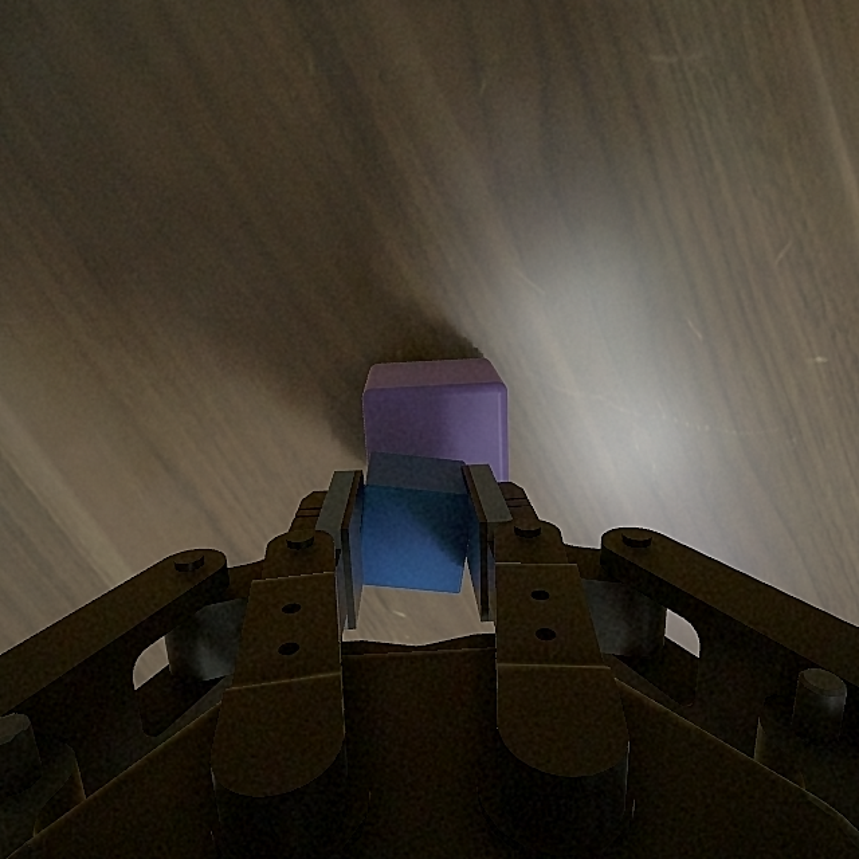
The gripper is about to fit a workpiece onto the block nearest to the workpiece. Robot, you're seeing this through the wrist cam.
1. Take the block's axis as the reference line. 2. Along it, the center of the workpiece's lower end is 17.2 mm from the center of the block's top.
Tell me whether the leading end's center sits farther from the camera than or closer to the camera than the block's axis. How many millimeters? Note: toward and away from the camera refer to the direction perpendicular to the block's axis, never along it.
farther, 5.3 mm
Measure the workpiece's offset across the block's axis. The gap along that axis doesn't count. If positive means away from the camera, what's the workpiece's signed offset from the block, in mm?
+5.3 mm
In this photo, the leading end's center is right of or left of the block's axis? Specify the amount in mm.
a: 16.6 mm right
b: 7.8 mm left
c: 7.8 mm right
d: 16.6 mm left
b
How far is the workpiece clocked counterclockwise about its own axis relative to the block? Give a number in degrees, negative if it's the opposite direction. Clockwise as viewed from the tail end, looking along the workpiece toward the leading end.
-10
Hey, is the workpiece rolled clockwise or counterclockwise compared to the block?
clockwise
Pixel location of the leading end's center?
(412, 499)
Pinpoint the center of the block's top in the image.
(438, 457)
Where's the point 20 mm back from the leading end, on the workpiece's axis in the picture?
(413, 532)
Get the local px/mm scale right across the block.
3.5
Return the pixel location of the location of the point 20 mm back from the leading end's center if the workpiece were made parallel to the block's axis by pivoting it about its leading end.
(412, 533)
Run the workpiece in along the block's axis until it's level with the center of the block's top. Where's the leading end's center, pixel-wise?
(412, 476)
